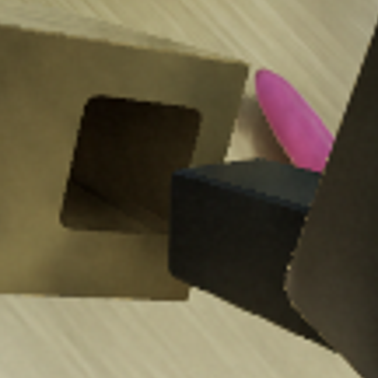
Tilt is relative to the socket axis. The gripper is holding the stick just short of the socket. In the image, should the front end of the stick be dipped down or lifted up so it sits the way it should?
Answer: up
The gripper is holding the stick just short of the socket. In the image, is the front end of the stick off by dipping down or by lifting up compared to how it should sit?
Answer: down
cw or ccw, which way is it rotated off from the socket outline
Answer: ccw
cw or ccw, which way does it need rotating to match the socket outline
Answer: cw
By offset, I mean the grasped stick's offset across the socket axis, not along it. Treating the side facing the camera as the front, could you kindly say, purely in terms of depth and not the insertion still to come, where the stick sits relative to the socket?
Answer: Behind it
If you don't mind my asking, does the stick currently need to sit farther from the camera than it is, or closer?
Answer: closer
